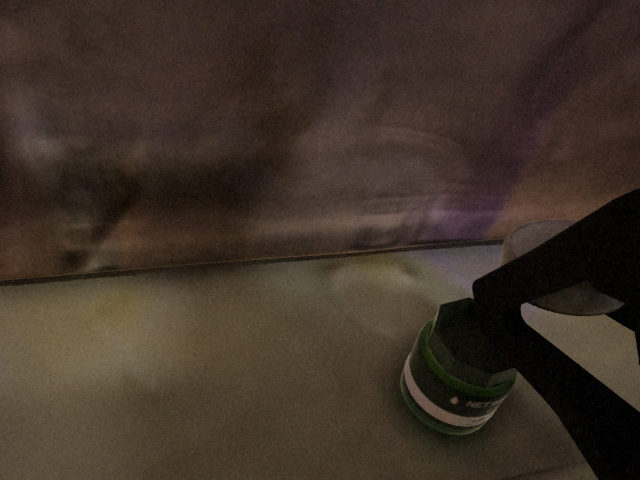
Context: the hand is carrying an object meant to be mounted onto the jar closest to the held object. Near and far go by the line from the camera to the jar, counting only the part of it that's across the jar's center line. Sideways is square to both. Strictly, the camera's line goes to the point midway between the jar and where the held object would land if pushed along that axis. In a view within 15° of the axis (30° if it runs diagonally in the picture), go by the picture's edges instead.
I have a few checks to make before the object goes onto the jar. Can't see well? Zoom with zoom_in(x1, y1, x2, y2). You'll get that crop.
zoom_in(350, 110, 640, 400)
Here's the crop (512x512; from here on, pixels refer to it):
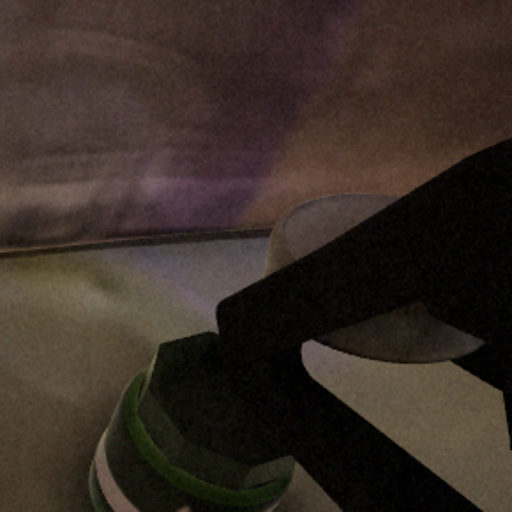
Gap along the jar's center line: 21.0 mm
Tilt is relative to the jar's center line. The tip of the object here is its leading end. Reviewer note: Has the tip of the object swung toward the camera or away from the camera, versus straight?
The tip has swung 2° toward the camera.
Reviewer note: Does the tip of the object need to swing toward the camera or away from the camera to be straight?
The tip needs to swing 2° away from the camera.
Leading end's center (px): (375, 298)
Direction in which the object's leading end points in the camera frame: [0.04, 0.86, 0.50]
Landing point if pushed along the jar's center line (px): (316, 388)
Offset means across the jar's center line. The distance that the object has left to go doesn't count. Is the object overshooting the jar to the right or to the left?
right
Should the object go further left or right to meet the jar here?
left
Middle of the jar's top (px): (230, 395)
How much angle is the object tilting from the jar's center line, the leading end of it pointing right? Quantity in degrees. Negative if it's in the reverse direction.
+17
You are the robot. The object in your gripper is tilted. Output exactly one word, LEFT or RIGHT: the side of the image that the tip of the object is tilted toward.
RIGHT
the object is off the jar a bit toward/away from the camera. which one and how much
away, 11.6 mm
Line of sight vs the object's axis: 58 degrees
